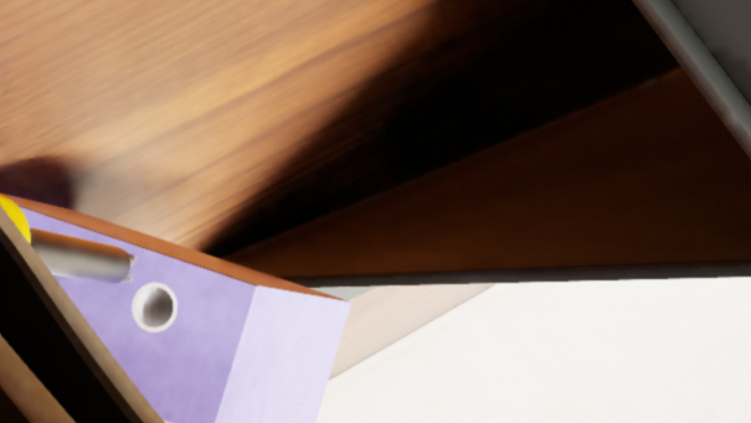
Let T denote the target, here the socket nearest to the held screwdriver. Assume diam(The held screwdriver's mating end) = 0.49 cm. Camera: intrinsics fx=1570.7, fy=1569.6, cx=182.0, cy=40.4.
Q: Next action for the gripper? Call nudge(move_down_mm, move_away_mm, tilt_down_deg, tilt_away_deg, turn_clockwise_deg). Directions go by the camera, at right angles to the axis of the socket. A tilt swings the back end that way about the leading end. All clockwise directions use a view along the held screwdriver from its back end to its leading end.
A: nudge(4.9, 4.0, 0, 5, 0)
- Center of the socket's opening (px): (154, 307)
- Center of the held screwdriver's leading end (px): (127, 267)
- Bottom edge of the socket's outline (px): (151, 327)
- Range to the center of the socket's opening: 23.5 cm
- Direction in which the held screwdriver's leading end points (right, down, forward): [0.29, 0.20, 0.94]
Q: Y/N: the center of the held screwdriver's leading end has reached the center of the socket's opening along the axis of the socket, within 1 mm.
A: No
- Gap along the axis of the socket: 20.7 mm
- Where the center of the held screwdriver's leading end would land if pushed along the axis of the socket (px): (184, 277)
